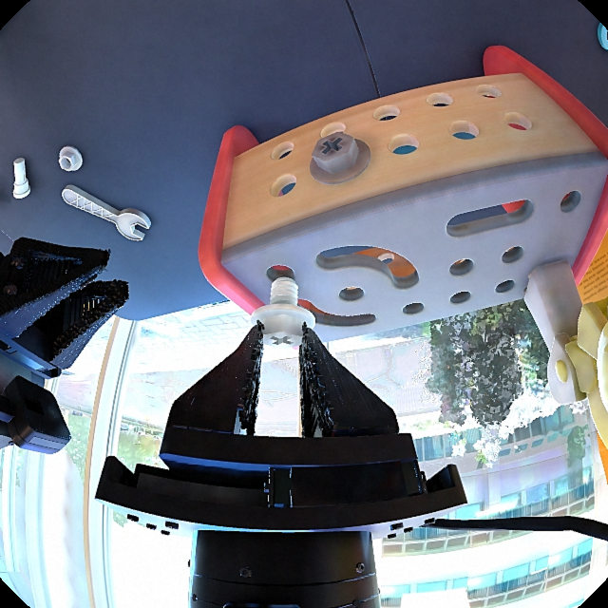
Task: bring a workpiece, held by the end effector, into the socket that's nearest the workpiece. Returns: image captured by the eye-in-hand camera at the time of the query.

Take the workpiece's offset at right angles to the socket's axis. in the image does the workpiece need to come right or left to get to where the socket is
left
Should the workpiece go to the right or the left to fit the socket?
It should go to the left.
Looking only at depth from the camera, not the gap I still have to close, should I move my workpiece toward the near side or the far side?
Toward the near side.
